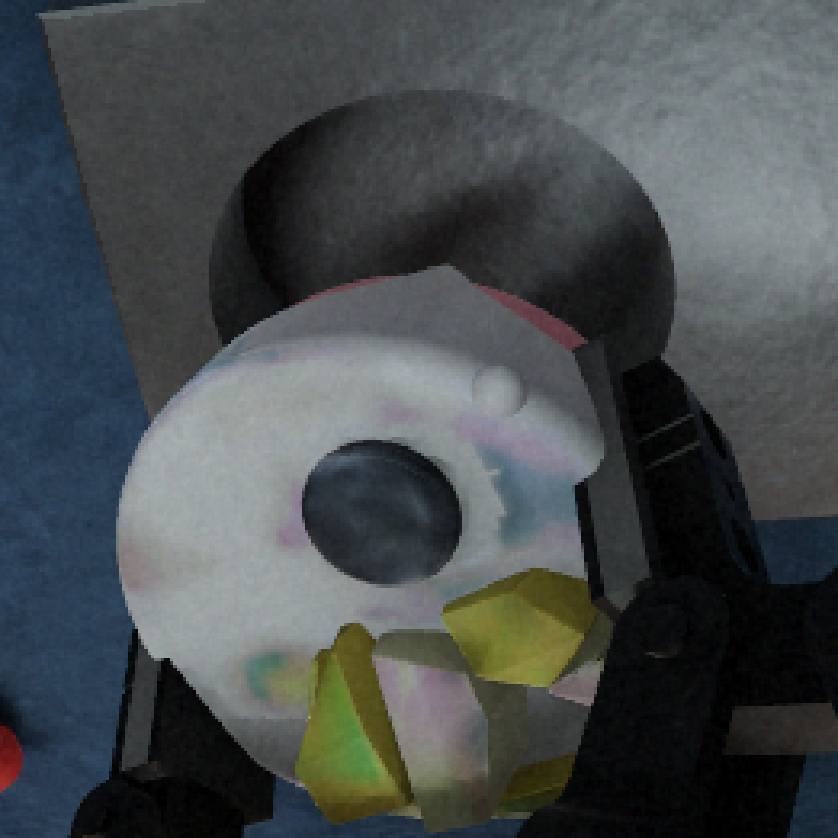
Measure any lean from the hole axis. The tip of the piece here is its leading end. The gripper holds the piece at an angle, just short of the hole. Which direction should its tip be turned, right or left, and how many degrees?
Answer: Left, 10.4 degrees

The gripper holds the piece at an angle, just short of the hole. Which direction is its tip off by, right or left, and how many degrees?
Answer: Right, 10.4 degrees

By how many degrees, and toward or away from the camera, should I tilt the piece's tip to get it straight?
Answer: 14.4 degrees, toward the camera.

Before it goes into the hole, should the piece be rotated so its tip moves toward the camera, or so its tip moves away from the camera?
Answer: It should be rotated so its tip moves toward the camera.

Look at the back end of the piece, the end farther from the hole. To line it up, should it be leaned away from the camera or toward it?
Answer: Away

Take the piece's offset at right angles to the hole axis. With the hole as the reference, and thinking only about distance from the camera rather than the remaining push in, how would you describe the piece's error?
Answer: Further from the camera than the target
